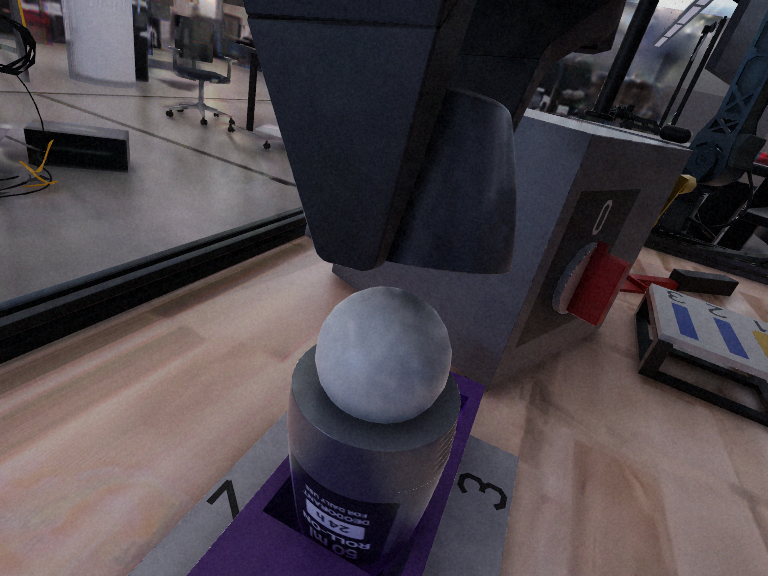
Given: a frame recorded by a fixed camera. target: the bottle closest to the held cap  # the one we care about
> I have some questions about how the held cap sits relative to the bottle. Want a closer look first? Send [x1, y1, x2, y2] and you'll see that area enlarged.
[180, 100, 520, 440]
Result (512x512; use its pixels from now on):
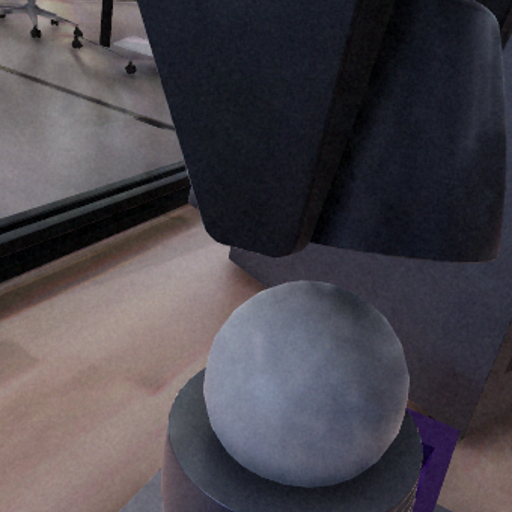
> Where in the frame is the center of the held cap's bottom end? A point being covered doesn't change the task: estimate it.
[342, 225]
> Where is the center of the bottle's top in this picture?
[327, 296]
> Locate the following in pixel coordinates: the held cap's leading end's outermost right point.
[494, 253]
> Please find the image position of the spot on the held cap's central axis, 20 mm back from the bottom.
[368, 86]
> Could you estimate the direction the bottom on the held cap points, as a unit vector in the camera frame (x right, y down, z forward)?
[-0.17, 0.96, 0.21]
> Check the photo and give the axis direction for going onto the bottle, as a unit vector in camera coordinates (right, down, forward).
[-0.21, 0.87, 0.45]
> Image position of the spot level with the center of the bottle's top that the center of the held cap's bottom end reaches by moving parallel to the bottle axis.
[324, 294]
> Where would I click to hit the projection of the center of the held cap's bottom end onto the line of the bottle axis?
[345, 227]
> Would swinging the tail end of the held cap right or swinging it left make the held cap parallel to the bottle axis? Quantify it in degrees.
right, 4°
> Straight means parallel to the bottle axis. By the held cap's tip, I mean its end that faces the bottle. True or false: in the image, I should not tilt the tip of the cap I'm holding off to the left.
False
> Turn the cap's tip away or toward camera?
away
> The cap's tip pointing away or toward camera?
toward
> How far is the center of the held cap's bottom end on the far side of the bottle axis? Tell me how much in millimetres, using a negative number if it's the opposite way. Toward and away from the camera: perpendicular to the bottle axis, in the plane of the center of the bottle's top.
+0.3
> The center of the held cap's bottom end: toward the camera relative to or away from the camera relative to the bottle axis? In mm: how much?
away, 0.3 mm
